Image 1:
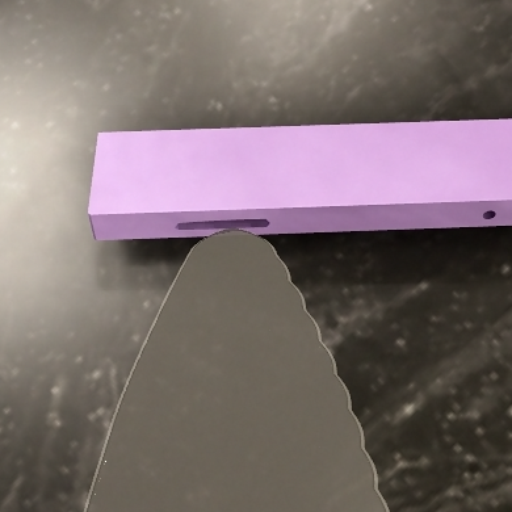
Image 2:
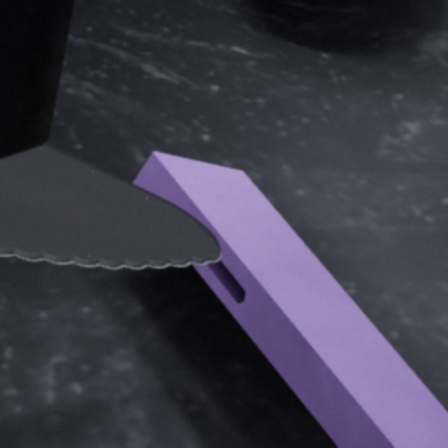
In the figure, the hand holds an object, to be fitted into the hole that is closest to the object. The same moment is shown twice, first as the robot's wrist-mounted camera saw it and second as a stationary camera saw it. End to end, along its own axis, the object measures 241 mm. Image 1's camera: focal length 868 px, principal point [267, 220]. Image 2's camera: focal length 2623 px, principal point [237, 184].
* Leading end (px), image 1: [231, 227]
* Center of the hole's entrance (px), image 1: [222, 224]
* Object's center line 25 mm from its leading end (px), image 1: [232, 313]
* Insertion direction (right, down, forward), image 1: [-0.04, -0.74, 0.67]
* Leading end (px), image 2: [214, 236]
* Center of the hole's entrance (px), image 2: [215, 264]
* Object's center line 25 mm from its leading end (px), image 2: [130, 220]
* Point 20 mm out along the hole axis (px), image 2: [150, 252]
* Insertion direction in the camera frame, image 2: [0.67, 0.14, 0.73]
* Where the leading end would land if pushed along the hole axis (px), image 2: [242, 241]
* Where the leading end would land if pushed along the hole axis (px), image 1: [231, 201]

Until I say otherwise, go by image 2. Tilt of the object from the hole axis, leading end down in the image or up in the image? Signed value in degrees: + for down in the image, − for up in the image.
0

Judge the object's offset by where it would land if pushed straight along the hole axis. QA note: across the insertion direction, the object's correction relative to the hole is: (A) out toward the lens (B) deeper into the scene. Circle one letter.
B

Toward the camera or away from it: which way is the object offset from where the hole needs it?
Toward
